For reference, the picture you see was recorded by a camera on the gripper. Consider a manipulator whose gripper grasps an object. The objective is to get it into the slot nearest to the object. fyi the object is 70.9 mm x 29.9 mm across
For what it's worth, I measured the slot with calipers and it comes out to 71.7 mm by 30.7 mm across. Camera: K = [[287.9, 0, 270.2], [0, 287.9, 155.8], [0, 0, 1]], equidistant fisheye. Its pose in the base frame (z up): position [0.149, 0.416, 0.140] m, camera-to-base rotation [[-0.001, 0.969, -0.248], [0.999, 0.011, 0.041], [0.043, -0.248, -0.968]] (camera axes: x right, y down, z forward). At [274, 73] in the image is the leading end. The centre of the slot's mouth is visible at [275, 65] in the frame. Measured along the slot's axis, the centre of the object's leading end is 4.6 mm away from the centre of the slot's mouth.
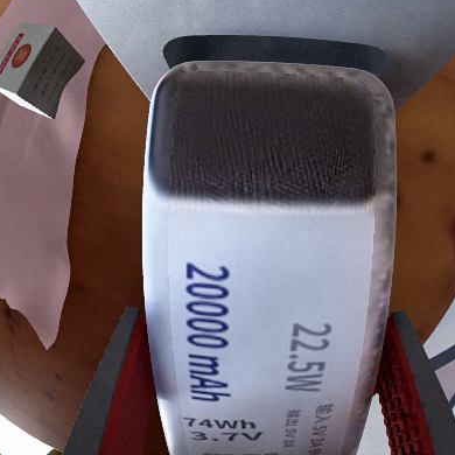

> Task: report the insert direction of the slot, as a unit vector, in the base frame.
[-1.00, 0.02, 0.00]
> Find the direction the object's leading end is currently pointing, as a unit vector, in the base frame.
[-0.99, 0.02, 0.13]
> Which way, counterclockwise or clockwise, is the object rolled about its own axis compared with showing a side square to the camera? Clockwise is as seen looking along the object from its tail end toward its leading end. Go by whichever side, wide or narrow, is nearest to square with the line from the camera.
Clockwise
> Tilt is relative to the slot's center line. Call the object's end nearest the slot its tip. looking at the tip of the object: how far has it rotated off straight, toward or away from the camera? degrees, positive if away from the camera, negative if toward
-8°
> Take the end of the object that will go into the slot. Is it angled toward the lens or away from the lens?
Toward the lens
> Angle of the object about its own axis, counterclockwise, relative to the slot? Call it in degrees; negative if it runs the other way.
0
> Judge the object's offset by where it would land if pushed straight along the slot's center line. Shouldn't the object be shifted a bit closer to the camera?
No
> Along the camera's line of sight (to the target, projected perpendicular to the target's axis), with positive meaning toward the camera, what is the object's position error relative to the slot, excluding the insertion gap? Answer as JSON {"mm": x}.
{"mm": 3}
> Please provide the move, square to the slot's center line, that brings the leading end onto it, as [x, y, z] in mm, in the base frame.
[0.0, 0.5, -2.6]
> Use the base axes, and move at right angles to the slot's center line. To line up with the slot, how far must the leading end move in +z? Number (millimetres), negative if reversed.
-3
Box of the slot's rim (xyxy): [164, 35, 386, 91]
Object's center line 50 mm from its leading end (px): [269, 241]
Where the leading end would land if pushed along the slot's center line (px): [274, 61]
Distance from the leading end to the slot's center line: 3 mm
